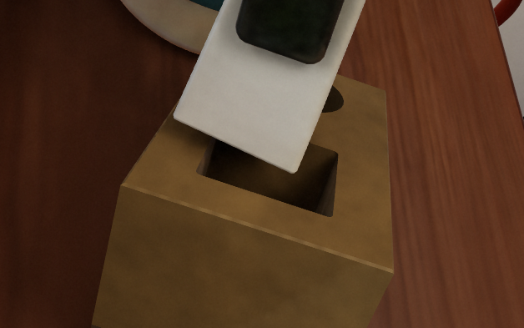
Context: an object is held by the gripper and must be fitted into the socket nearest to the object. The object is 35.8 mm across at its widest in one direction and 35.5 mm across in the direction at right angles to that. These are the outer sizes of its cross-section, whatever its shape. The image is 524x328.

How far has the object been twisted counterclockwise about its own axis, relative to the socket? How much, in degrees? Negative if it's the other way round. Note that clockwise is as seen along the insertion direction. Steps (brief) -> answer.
Across its leading end, its midline runs from [192, 95] to [306, 148]
Matched to the socket, that would run from [190, 97] to [307, 146]
So it's rolled about 6° clockwise
=> -6

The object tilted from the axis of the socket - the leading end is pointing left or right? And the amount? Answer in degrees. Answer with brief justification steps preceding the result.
Leading end at [249, 122]
10 mm back along its center line: [261, 92]
If it were straight, that would be at [259, 91]
The difference has a component of 2.8 px right
At about 3.62 px/mm, that's 2.8 / 3.62 = 0.8 mm
Its back end leans asin(0.8 / 10) = 5° that way, so its leading end points left
=> Left, 5 degrees

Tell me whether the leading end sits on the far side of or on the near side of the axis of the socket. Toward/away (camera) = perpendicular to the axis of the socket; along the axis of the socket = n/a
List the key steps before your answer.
Leading end at [249, 122], socket at [273, 161]
Gap along the axis ≈ 5.6 mm
Pushed straight in, it lands at [244, 138]
Its miss has a component of 12.7 px to the far side
Scale that way ≈ 1.68 px/mm
Offset = 12.7 / 1.68 = 7.6 mm
=> Far side

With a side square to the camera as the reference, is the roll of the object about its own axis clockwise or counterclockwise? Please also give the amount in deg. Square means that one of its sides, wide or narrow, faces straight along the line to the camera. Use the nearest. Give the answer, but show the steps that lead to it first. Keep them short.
Across its leading end, its midline runs from [192, 95] to [306, 148]
Square to the camera, that would run from [190, 97] to [307, 146]
So it's rolled about 5° clockwise
=> Clockwise, 5 degrees

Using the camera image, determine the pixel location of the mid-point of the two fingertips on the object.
[287, 28]

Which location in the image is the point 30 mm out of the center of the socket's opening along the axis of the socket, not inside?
[306, 65]
